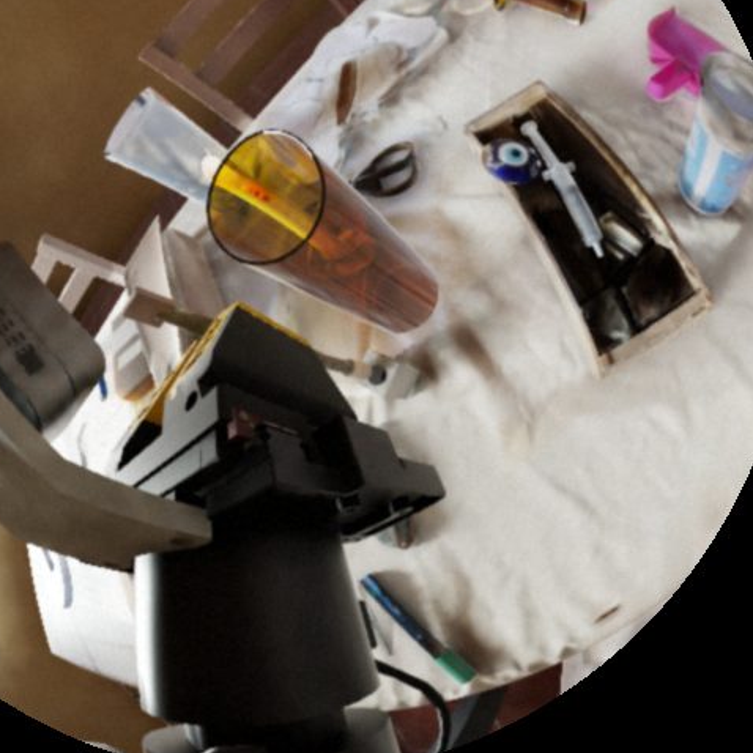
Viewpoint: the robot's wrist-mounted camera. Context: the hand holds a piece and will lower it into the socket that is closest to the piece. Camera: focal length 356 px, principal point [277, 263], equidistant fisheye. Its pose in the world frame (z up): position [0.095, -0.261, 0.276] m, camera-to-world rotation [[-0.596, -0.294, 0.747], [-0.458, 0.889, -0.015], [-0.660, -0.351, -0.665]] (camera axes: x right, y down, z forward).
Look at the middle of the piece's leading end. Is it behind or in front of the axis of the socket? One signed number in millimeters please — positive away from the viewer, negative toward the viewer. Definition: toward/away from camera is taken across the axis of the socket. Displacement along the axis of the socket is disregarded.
9
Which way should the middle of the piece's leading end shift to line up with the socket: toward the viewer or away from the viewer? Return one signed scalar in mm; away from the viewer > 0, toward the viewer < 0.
-9
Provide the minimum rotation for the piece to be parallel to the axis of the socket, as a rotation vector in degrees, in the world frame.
[0, -2, 0]
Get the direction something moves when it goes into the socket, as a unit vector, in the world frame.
[0.00, 0.00, -1.00]
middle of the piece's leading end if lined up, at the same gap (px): [376, 374]
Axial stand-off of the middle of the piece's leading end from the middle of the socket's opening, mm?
Can't tell exactly at this size: probably 0 to 11 mm. A closer look would settle it.
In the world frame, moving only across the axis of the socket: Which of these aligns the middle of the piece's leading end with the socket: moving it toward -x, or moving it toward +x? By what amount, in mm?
-x, 8 mm
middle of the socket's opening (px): [377, 374]
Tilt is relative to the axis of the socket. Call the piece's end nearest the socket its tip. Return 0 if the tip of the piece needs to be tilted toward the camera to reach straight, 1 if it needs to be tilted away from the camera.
1
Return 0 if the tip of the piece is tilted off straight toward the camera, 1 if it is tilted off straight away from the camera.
0
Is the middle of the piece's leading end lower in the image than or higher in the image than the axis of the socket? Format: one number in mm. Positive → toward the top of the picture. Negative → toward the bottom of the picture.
0
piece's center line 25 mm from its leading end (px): [348, 367]
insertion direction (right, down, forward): [0.66, 0.35, 0.66]
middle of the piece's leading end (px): [366, 372]
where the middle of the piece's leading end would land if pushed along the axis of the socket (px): [366, 372]
